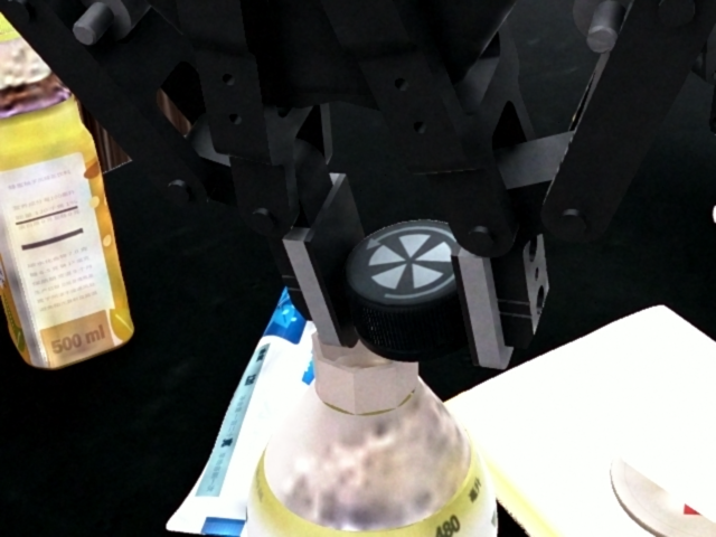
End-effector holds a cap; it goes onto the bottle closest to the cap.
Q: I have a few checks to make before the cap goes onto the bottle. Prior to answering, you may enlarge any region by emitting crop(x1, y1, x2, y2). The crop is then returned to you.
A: crop(290, 140, 630, 480)
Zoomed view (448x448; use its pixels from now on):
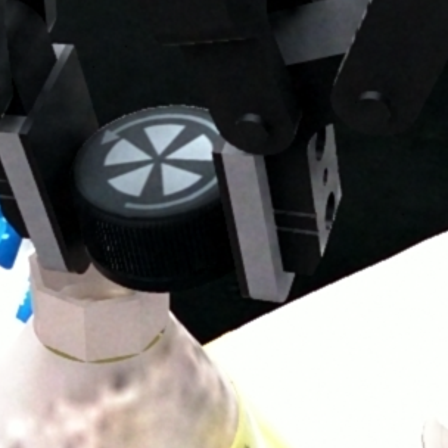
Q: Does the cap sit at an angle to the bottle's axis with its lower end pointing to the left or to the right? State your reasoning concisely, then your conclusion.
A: Lower end at (173, 228)
10 mm back along its center line: (164, 186)
If it were straight, that would be at (173, 181)
The difference has a component of 9.2 px to the left
At about 5.83 px/mm, that's 9.2 / 5.83 = 1.6 mm
Its back end leans asin(1.6 / 10) = 9° that way, so its lower end points to the right
Final answer: right
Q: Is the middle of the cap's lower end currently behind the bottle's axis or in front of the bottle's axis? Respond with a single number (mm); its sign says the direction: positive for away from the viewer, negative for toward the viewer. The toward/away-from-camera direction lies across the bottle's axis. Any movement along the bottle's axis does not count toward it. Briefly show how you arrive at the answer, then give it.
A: Lower end at (173, 228), bottle at (97, 263)
Gap along the axis ≈ 9.1 mm
Pushed straight on, it lands at (173, 269)
Its miss has a component of 8.7 px toward the viewer
Scale that way ≈ 3.36 px/mm
Offset = 8.7 / 3.36 = 2.6 mm
Final answer: -2.6
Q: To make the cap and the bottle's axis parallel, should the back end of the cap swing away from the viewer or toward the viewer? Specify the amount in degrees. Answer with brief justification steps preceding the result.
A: Lower end at (173, 228)
10 mm back along its center line: (164, 186)
If it were straight, that would be at (173, 181)
The difference has a component of 3.7 px toward the viewer
At about 3.25 px/mm, that's 3.7 / 3.25 = 1.1 mm
Its back end leans asin(1.1 / 10) = 6° that way, so its lower end points away from the viewer
Final answer: away, 6°
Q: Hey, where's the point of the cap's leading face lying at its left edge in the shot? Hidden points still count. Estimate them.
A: (85, 241)
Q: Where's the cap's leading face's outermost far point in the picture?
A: (168, 171)
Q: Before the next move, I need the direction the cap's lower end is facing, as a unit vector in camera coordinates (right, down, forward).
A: [0.20, 0.75, 0.63]
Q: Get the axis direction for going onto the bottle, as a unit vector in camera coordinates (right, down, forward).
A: [0.04, 0.84, 0.55]
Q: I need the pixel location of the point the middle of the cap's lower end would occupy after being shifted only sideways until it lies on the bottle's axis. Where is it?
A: (95, 222)
